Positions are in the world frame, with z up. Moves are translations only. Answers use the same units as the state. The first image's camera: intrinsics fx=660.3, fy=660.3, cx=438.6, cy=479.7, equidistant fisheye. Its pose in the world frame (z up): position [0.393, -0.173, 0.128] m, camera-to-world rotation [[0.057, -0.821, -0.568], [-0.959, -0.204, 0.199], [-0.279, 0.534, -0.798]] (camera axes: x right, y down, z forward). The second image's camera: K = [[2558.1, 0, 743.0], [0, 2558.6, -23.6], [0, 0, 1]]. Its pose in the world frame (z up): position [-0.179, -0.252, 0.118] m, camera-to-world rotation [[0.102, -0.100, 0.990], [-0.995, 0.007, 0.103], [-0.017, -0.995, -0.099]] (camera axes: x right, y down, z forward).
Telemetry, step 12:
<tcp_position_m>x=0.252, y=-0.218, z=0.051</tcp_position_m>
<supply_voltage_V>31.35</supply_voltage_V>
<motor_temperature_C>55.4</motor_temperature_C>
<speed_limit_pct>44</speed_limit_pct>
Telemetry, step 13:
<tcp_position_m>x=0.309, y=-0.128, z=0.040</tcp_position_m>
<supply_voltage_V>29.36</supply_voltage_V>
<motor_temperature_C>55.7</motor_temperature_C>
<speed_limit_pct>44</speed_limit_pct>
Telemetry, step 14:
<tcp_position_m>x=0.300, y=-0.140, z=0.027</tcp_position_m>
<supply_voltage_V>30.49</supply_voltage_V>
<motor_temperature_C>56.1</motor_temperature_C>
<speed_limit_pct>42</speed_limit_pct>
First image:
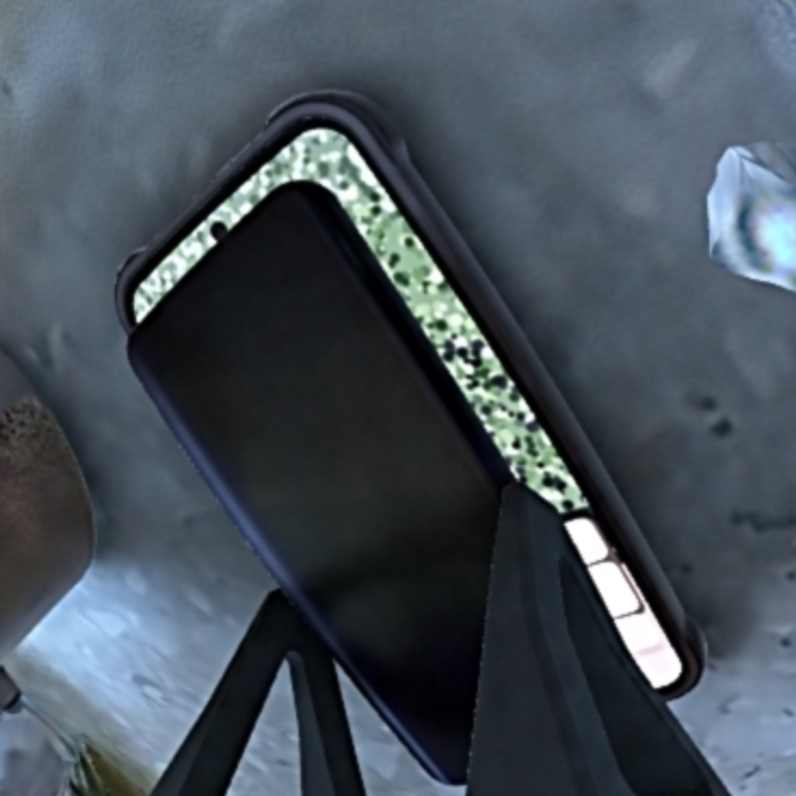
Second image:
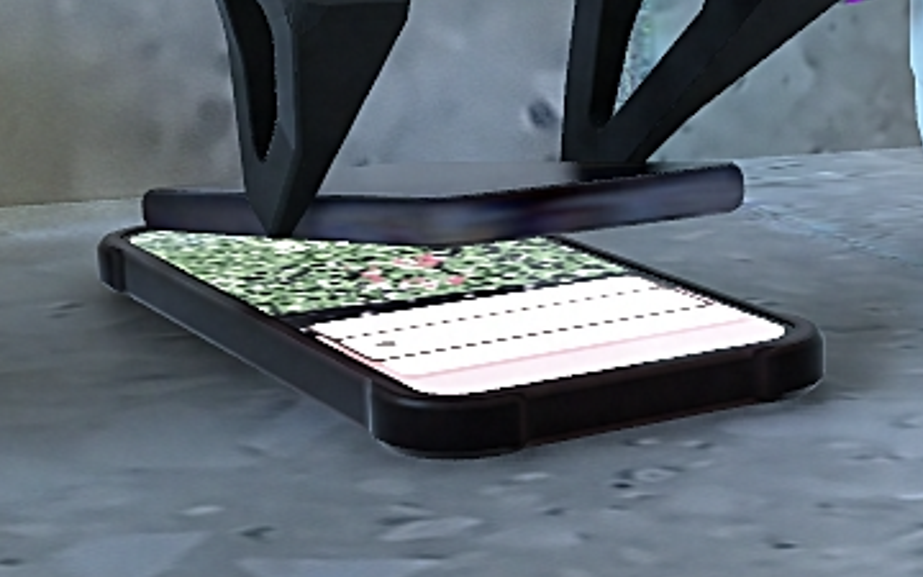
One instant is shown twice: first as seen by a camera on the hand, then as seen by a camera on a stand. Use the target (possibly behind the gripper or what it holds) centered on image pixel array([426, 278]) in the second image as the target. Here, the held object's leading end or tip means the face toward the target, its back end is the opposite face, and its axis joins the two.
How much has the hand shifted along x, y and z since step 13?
x=-0.009, y=-0.012, z=-0.013
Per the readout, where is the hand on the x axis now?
0.300
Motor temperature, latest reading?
56.1 C
